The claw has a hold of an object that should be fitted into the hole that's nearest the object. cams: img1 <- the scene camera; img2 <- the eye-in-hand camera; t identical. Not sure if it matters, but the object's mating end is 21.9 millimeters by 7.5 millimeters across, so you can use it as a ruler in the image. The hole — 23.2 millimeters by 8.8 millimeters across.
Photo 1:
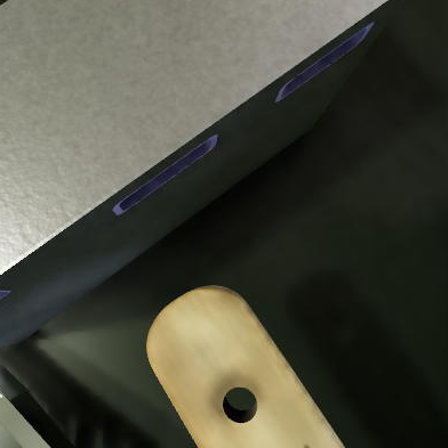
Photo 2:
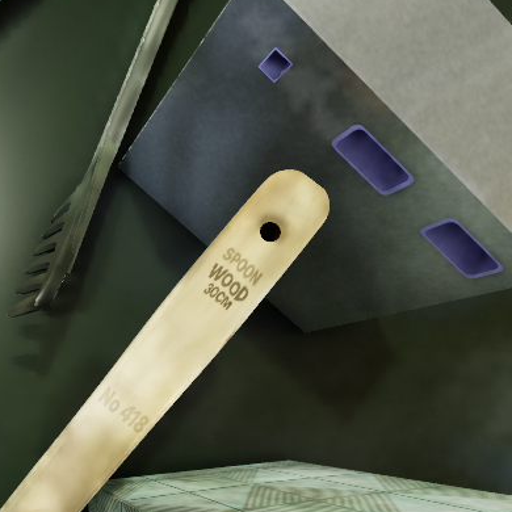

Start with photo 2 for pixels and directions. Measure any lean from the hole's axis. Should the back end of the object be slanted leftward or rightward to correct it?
It should be slanted rightward.

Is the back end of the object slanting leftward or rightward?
It slants leftward.

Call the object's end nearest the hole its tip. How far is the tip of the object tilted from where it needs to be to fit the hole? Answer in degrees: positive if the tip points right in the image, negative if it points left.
+3°

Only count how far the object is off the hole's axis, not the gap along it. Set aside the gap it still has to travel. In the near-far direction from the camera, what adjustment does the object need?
Move it farther from the camera.

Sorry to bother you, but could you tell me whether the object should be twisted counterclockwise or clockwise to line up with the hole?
Clockwise

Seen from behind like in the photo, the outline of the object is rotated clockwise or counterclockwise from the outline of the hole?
counterclockwise

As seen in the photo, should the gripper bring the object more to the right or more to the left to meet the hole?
It should bring it more to the right.

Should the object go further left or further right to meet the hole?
right
